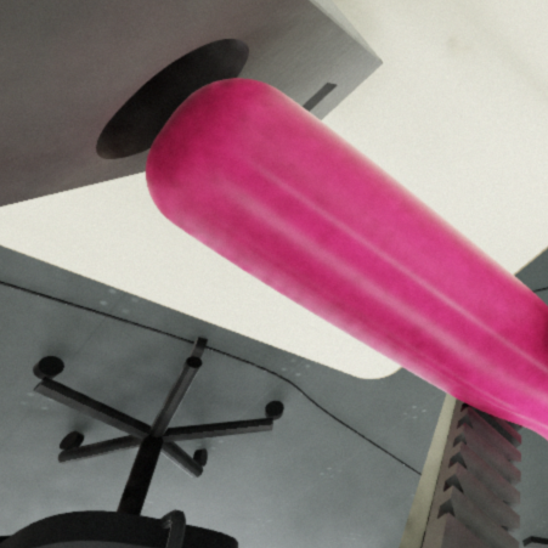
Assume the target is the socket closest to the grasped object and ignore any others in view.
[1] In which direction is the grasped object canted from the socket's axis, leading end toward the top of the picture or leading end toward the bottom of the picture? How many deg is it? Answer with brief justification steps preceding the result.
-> Leading end at (172, 116)
50 mm back along its center line: (470, 325)
If it were straight, that would be at (440, 380)
The difference has a component of 60.7 px toward the top of the picture
At about 6.51 px/mm, that's 60.7 / 6.51 = 9.3 mm
Its tail end leans asin(9.3 / 50) = 11° that way, so its leading end points toward the bottom of the picture
Answer: 11° down
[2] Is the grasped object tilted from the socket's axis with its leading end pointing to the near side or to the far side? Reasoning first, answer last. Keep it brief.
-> If it were straight, the grasped object would be seen about 74° from end-on
It's seen about 78° from end-on
Its tail end leans 78 - 74 = 4° to the far side, so its leading end points to the near side
Answer: Near side
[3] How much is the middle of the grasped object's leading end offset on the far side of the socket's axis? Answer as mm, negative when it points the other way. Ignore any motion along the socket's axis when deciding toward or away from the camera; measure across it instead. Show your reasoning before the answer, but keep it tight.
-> Leading end at (172, 116), socket at (179, 100)
Gap along the axis ≈ 1.9 mm
Pushed straight in, it lands at (160, 104)
Its miss has a component of 8.7 px to the near side
Scale that way ≈ 2.83 px/mm
Offset = 8.7 / 2.83 = 3.1 mm
Answer: -3.1
